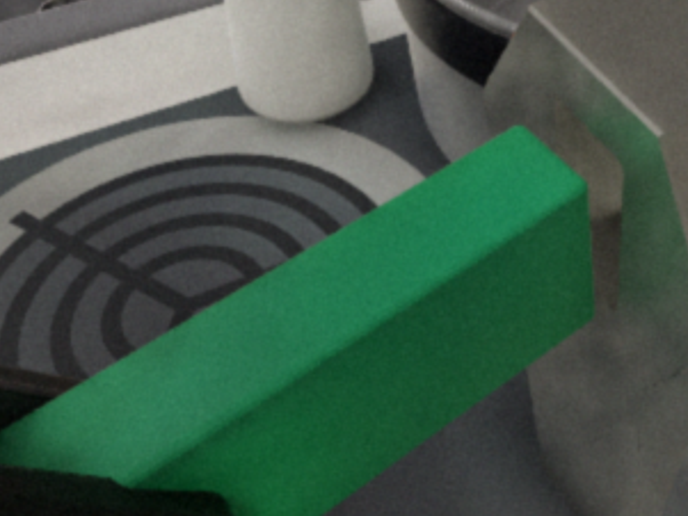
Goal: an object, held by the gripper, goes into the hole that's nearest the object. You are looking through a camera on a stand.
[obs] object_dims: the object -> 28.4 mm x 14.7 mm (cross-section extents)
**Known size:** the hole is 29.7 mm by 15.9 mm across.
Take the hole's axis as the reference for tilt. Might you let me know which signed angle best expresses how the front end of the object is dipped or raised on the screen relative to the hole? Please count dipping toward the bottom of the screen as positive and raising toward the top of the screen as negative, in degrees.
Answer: -7°
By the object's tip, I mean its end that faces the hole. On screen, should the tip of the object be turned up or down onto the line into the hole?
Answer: down
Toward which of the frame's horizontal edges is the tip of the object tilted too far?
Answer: Toward the top edge
